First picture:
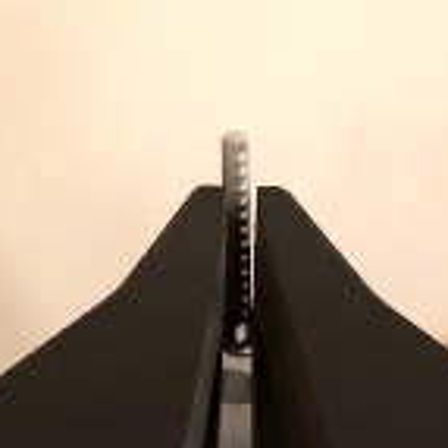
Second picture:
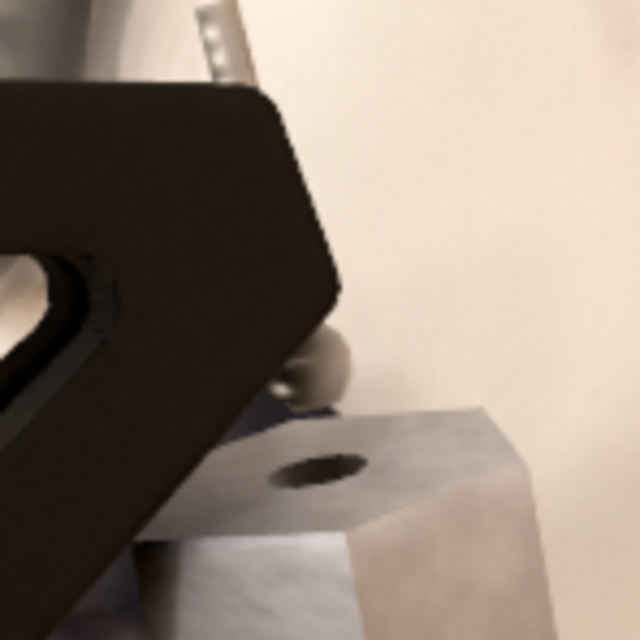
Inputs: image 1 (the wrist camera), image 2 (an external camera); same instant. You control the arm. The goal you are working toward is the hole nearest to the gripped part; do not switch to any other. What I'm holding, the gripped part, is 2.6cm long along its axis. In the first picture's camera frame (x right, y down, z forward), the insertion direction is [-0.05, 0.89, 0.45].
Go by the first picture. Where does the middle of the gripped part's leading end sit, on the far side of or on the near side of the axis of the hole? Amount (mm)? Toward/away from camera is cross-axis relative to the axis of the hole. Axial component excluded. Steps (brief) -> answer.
The first picture: leading end at (238, 350), hole at (232, 386)
The second picture: leading end at (317, 405), hole at (317, 470)
Let g be the gap along the axis, d the offset away from the first picture's camera, and s the offset to the right in the first picture
s ≈ 0.2 mm
In the first picture it looks 3.9 mm out along the axis: 0.81 g + 0.59 d = 3.9
In the second picture it looks 0.8 mm across the axis (right is positive): 0.96 d + 0.28 s = 0.8
Solving: g = 4.3 mm, d = 0.8 mm
Answer: far side, 0.8 mm
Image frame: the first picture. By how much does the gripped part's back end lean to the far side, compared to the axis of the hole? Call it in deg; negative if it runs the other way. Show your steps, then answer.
Leading end at (238, 350)
20 mm back along its center line: (238, 188)
If it were straight, that would be at (257, 187)
The difference has a component of 2.3 px to the near side
At about 4.43 px/mm, that's 2.3 / 4.43 = 0.5 mm
Its back end leans asin(0.5 / 20) = 1° that way, so its leading end points to the far side
Answer: -1
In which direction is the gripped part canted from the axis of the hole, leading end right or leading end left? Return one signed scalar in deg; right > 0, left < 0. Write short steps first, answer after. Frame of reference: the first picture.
Leading end at (238, 350)
20 mm back along its center line: (238, 188)
If it were straight, that would be at (257, 187)
The difference has a component of 18.2 px left
At about 9.82 px/mm, that's 18.2 / 9.82 = 1.9 mm
Its back end leans asin(1.9 / 20) = 5° that way, so its leading end points right
Answer: 5
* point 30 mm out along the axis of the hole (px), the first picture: (260, 140)
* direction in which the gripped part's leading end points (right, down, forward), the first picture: [0.04, 0.89, 0.46]
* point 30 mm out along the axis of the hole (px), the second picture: (227, 5)
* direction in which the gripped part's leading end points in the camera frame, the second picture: [0.23, 0.95, 0.20]
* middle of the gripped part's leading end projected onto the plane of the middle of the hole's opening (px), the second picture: (329, 468)
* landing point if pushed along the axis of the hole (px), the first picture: (234, 382)
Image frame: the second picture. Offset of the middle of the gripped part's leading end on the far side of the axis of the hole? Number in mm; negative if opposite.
0.0
